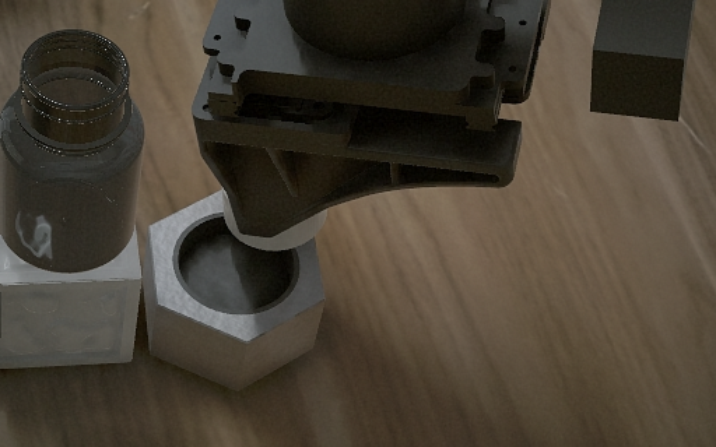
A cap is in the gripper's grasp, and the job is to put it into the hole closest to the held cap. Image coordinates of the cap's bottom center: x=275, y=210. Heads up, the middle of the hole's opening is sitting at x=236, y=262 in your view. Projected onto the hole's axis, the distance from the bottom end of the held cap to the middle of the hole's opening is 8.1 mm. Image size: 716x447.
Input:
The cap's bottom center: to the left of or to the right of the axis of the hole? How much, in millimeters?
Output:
right, 10.2 mm
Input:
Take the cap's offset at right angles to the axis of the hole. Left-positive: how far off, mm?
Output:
-10.2 mm
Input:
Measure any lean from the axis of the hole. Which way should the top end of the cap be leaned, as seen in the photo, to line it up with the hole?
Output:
Right
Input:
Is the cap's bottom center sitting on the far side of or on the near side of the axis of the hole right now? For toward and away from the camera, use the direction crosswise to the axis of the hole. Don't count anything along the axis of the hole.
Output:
far side
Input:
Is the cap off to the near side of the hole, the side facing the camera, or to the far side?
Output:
far
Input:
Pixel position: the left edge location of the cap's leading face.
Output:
x=224, y=205
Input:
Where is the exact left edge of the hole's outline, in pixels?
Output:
x=178, y=251
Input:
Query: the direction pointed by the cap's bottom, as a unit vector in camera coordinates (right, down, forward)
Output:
[0.00, 0.62, 0.78]
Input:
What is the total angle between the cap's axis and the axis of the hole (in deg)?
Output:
9°
